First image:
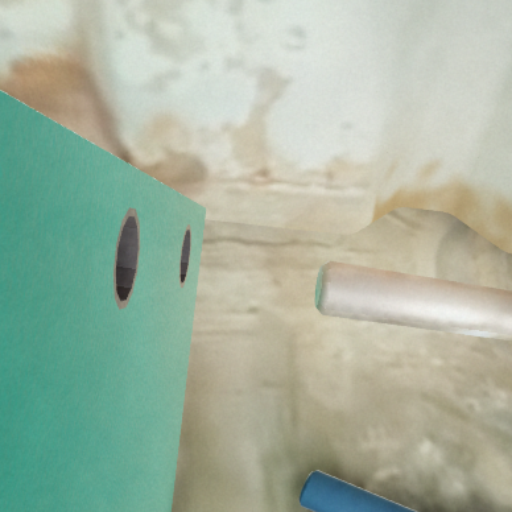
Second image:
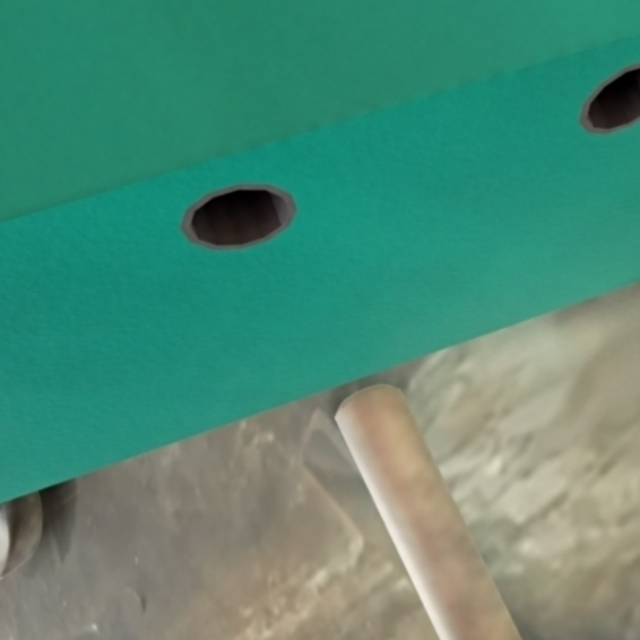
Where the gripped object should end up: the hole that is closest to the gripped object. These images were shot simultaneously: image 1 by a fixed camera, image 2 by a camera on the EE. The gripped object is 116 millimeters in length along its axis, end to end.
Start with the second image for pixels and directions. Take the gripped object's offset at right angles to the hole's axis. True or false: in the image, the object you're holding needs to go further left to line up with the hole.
True
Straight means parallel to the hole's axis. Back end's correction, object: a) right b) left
b
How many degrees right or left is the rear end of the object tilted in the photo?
4° right.
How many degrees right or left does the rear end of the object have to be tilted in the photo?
4° left.
